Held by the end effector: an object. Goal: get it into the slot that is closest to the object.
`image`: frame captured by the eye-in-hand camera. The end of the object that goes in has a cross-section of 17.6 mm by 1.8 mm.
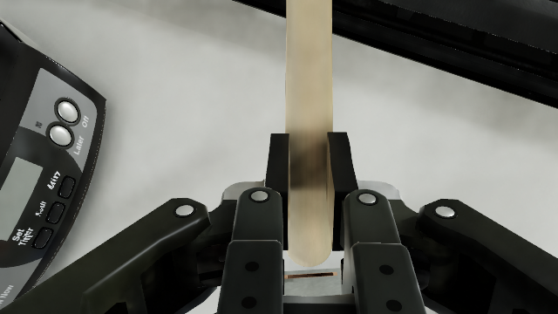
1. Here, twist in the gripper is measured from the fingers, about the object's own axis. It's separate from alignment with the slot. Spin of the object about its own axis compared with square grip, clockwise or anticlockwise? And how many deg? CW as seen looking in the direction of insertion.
anticlockwise, 2°
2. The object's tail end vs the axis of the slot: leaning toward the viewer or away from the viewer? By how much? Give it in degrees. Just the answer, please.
toward, 1°
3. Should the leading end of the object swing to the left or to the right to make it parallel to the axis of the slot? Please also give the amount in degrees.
right, 4°
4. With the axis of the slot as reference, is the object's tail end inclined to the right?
yes
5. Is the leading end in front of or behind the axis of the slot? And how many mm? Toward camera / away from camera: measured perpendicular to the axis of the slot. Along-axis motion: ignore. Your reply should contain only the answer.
in front, 5.2 mm
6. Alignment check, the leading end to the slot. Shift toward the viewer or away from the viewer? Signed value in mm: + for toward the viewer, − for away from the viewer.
-5.2
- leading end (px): (308, 266)
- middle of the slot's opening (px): (310, 275)
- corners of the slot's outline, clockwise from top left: (287, 275), (332, 272), (333, 275), (287, 278)
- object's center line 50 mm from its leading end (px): (309, 139)
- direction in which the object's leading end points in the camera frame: [0.01, 0.97, 0.26]
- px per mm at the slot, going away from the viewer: 1.2
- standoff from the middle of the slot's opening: 6.8 mm
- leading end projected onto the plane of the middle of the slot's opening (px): (309, 282)
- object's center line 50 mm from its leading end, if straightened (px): (299, 139)
